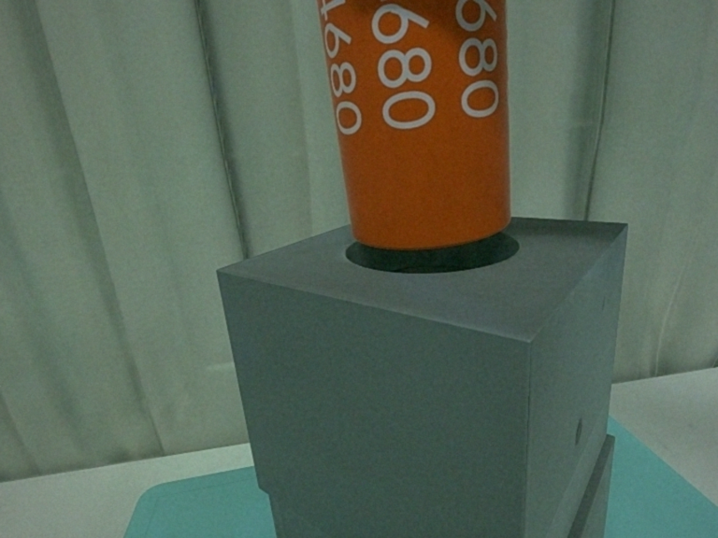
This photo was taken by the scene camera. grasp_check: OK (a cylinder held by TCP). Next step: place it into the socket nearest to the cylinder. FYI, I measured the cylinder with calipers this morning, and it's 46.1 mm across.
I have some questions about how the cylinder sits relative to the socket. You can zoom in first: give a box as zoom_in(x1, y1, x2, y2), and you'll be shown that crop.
zoom_in(220, 0, 600, 380)
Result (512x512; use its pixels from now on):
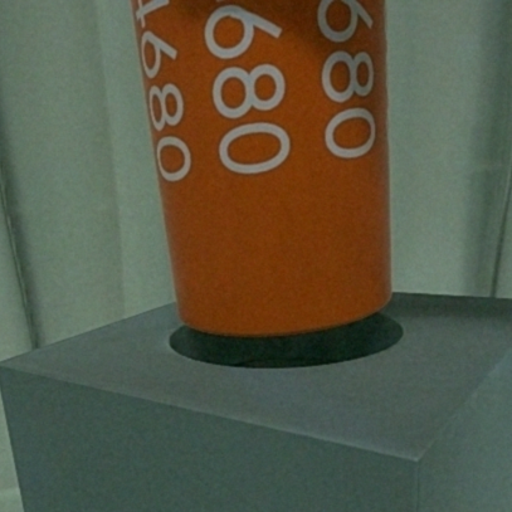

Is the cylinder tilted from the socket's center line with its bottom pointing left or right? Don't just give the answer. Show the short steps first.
Bottom at (281, 302)
50 mm back along its center line: (259, 50)
If it were straight, that would be at (272, 51)
The difference has a component of 12.2 px left
At about 5.26 px/mm, that's 12.2 / 5.26 = 2.3 mm
Its upper end leans asin(2.3 / 50) = 3° that way, so its bottom points right
So: right

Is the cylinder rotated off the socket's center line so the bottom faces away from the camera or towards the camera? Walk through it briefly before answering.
If it were straight, the cylinder would be seen about 77° from end-on
It's seen about 74° from end-on
Its upper end leans 77 - 74 = 3° towards the camera, so its bottom points away from the camera
So: away

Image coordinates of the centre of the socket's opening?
(282, 331)

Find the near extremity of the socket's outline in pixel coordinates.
(283, 368)

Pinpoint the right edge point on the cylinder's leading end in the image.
(390, 291)

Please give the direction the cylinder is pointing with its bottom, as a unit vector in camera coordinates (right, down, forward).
[0.14, 0.93, 0.35]

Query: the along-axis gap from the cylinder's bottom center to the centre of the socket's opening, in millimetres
6.5
